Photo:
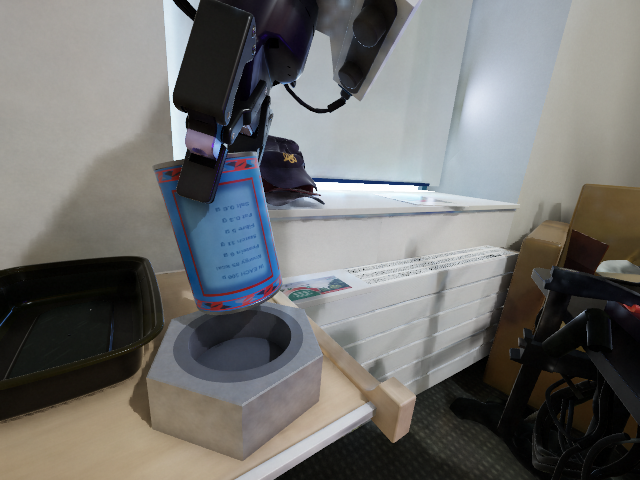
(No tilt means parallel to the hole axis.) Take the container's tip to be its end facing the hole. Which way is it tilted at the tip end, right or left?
right

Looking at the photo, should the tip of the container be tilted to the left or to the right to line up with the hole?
To the left.

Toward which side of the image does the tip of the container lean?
Right

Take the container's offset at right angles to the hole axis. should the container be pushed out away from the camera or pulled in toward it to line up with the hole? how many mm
pulled in toward the camera, 28 mm

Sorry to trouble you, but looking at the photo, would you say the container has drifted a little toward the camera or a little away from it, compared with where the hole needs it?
away
